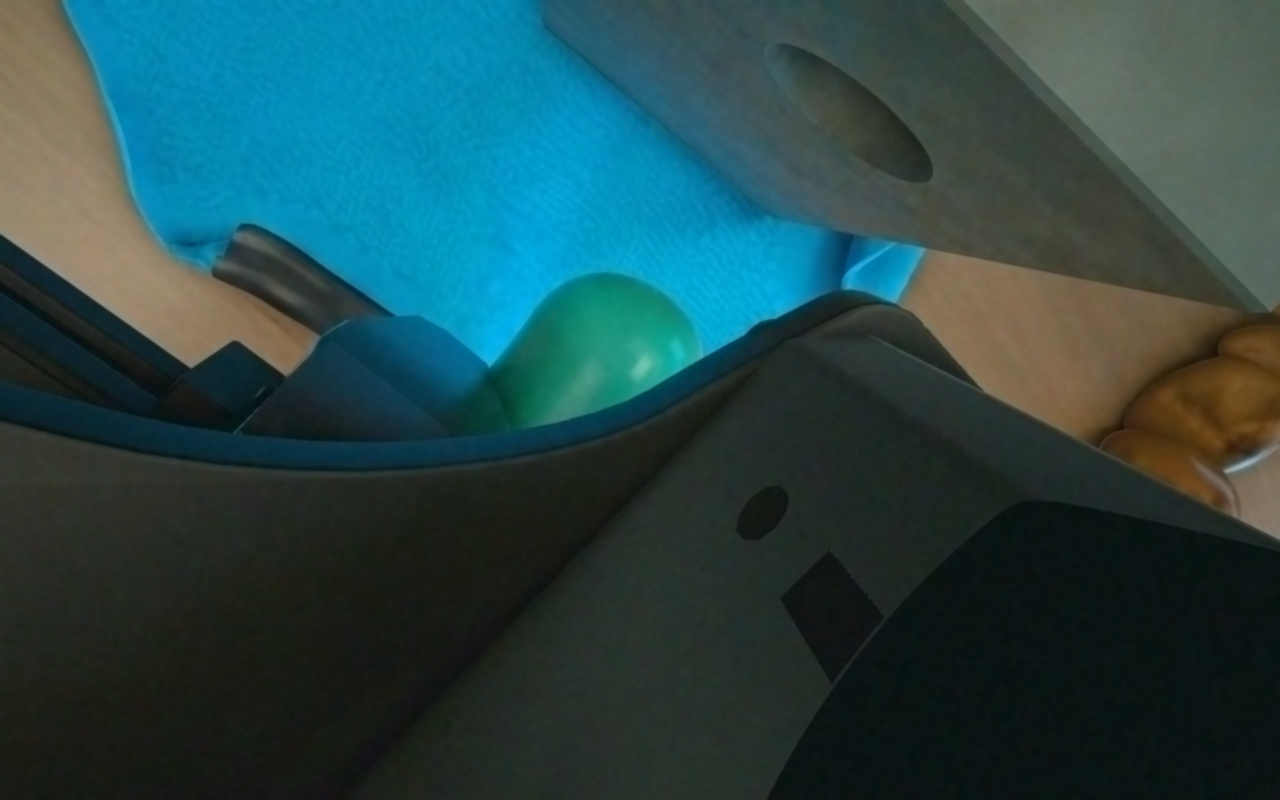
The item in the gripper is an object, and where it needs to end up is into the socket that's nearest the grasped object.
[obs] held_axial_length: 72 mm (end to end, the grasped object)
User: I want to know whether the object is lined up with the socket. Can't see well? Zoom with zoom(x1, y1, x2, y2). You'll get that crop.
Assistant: zoom(510, 0, 1180, 670)
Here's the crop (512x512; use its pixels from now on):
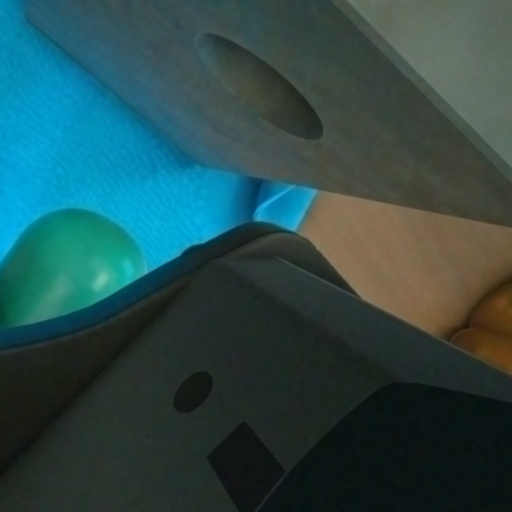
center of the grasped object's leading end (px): [127, 232]
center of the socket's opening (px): [257, 89]
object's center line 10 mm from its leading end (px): [81, 276]
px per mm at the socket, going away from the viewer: 2.0
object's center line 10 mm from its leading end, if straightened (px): [88, 282]
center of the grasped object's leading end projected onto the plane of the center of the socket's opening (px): [244, 79]
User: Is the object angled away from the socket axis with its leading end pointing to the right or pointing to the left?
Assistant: right
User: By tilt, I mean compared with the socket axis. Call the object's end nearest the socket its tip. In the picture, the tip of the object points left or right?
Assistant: right
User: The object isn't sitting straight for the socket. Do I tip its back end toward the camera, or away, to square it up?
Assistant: Away
